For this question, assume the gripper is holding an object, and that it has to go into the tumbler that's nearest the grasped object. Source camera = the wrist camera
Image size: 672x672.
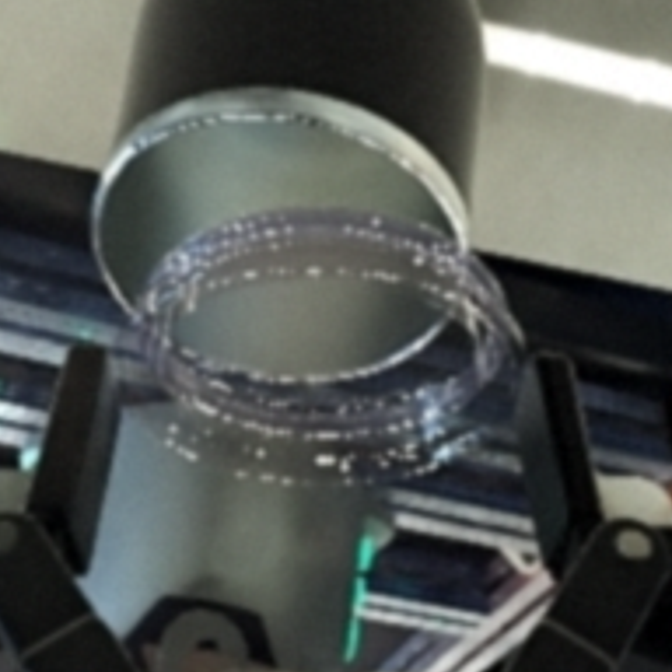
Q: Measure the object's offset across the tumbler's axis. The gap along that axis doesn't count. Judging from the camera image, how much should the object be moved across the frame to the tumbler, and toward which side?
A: 10 mm toward the left
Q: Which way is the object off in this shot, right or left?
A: It's off to the right.
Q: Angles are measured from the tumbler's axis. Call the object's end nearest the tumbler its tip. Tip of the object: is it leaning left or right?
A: Left.
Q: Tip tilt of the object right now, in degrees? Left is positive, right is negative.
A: +4°
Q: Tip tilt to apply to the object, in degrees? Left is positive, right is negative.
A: -4°
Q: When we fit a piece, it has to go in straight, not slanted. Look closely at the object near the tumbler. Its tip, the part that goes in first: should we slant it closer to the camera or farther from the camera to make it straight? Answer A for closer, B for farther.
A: B
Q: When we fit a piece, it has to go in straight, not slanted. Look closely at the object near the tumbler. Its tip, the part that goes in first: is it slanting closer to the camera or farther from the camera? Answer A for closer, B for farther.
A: A
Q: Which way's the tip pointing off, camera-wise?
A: Toward the camera.
